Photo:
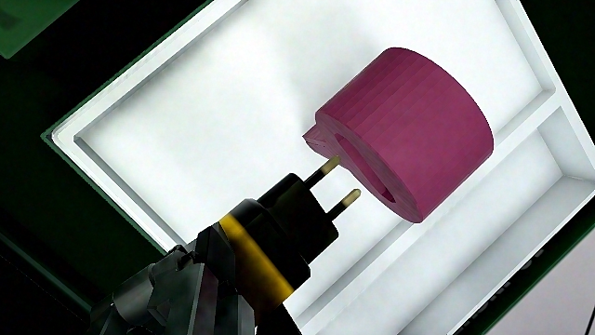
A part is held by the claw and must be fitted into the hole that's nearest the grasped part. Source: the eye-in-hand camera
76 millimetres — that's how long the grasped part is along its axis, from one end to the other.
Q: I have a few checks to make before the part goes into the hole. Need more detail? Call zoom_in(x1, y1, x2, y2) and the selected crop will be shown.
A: zoom_in(230, 70, 450, 290)
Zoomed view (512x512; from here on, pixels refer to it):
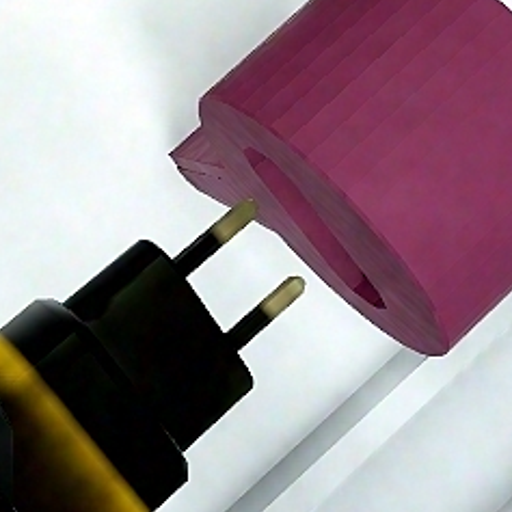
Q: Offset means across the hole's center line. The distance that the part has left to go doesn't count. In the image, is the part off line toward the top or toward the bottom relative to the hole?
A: Toward the top
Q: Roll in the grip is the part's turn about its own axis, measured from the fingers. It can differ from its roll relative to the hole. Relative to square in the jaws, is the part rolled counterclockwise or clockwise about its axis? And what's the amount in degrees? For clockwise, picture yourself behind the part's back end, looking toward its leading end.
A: 6° clockwise
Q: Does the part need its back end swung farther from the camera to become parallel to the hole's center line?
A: Yes
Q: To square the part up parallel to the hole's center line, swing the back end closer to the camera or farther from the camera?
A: Farther
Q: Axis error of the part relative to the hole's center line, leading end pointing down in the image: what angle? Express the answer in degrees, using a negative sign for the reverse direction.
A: +1
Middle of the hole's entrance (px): (314, 229)
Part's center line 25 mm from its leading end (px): (174, 333)
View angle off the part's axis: 73°
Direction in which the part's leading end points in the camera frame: [0.75, -0.63, 0.22]
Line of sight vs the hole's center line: 78°
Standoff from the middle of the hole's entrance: 6.3 mm
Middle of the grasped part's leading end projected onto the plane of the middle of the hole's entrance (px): (304, 218)
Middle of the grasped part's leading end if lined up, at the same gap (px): (288, 253)
